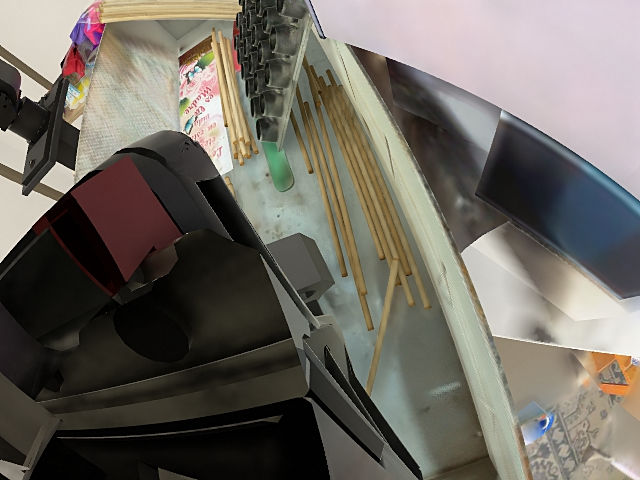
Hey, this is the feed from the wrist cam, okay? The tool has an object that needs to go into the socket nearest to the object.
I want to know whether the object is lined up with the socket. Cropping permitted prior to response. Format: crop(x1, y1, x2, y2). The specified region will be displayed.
crop(270, 240, 370, 340)
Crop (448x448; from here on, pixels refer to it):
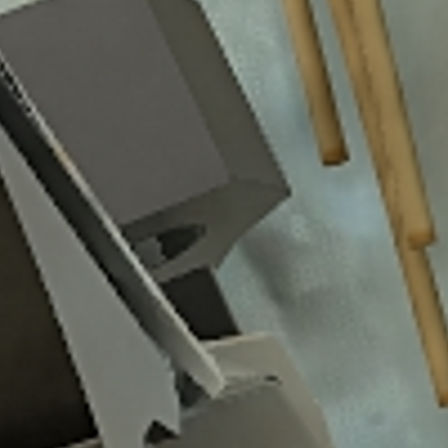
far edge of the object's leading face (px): (162, 291)
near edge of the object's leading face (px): (158, 284)
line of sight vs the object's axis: 86 degrees
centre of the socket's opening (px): (144, 256)
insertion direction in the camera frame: [-0.41, -0.84, 0.36]
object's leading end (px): (160, 288)
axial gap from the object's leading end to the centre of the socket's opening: 5.6 mm
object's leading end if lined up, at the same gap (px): (167, 306)
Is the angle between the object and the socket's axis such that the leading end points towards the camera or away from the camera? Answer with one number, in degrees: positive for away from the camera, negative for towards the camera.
-8
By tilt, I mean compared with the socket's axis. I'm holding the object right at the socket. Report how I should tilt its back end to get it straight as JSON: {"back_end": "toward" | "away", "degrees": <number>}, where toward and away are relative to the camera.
{"back_end": "toward", "degrees": 8}
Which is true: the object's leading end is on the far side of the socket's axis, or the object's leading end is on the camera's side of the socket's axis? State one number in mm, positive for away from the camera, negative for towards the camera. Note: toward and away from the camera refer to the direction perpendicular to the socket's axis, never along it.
-8.9
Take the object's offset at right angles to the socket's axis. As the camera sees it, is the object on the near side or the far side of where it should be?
the near side
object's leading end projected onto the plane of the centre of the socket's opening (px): (136, 235)
